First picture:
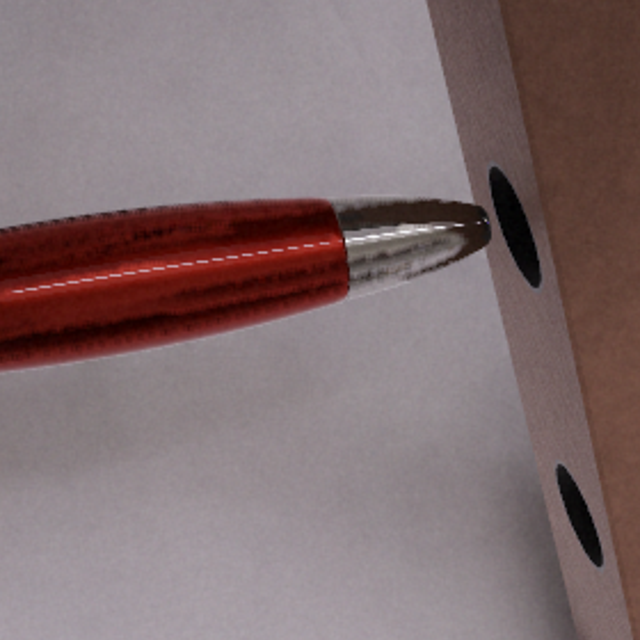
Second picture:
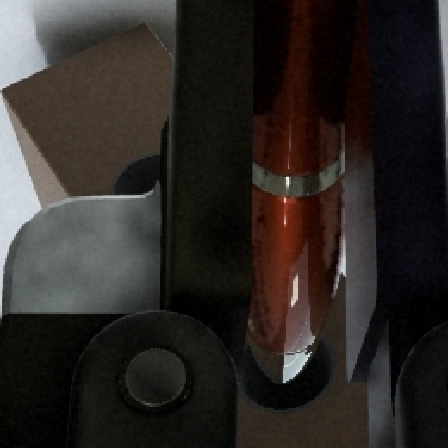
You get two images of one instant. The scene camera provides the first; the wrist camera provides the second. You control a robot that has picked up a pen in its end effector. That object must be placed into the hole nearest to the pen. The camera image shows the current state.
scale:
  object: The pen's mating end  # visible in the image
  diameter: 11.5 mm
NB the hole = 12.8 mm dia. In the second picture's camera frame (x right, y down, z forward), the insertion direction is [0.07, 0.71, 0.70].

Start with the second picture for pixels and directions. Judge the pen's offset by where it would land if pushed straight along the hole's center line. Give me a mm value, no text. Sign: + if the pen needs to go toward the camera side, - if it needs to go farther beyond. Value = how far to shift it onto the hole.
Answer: -2.5
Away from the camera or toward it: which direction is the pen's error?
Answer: Toward the camera.
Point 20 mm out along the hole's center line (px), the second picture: [266, 278]
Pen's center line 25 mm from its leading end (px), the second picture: [285, 279]
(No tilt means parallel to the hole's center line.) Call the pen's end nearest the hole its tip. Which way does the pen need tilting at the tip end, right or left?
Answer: Right
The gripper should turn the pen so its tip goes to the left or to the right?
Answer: So the tip goes to the right.
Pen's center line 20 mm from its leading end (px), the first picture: [285, 258]
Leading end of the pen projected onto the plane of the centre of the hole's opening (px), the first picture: [515, 214]
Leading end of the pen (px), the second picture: [282, 371]
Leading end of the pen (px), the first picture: [486, 225]
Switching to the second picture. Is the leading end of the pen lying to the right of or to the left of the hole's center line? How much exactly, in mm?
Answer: Left, 0.5 mm
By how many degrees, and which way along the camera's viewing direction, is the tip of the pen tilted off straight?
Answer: 9° away from the camera
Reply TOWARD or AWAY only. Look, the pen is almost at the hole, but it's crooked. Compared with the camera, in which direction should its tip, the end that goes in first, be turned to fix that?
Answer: TOWARD
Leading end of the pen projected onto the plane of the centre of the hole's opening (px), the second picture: [284, 384]
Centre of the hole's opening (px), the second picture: [284, 368]
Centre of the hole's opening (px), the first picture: [514, 227]
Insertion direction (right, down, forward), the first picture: [0.90, -0.38, 0.22]
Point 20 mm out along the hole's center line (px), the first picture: [326, 296]
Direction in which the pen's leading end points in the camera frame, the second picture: [-0.07, 0.61, 0.79]
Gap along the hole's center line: 3.1 mm
